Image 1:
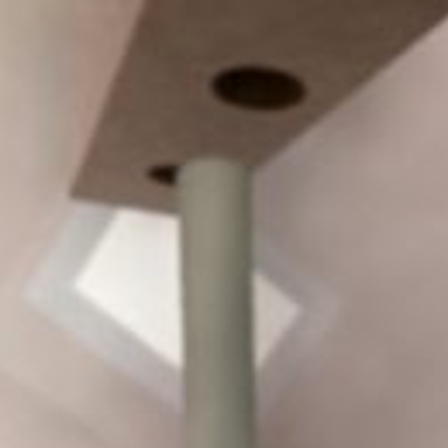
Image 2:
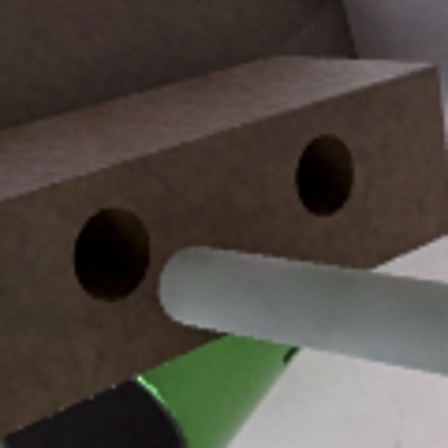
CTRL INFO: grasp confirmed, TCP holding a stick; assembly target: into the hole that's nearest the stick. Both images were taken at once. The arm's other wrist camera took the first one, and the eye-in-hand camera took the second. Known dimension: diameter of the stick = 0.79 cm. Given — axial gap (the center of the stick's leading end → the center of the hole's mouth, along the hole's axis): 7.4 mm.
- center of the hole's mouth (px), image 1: [258, 90]
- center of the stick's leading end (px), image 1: [213, 172]
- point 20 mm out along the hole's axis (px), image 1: [244, 297]
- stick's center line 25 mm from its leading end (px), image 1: [219, 411]
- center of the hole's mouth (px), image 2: [112, 254]
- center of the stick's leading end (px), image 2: [190, 285]
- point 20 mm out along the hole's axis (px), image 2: [253, 274]
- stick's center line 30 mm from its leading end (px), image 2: [382, 318]
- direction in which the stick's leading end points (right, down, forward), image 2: [-0.76, -0.07, 0.65]
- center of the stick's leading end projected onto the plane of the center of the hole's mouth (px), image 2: [140, 277]
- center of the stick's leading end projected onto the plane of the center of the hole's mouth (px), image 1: [218, 93]
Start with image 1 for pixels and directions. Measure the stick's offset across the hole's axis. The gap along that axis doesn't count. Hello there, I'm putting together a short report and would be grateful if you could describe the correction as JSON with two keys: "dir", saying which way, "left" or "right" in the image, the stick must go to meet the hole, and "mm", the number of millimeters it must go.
{"dir": "right", "mm": 4.1}
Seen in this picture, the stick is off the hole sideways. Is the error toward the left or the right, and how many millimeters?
Toward the left, 4.1 mm
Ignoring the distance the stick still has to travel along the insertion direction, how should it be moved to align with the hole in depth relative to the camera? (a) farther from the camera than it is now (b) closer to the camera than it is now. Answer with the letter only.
b
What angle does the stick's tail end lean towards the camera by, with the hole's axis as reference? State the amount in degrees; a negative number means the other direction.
+7
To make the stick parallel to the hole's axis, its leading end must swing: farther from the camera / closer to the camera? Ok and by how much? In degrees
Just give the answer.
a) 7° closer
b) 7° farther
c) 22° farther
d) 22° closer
a
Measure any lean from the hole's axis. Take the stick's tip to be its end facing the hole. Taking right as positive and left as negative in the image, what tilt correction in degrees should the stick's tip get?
5°
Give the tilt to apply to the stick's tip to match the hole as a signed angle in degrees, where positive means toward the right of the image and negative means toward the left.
+5°
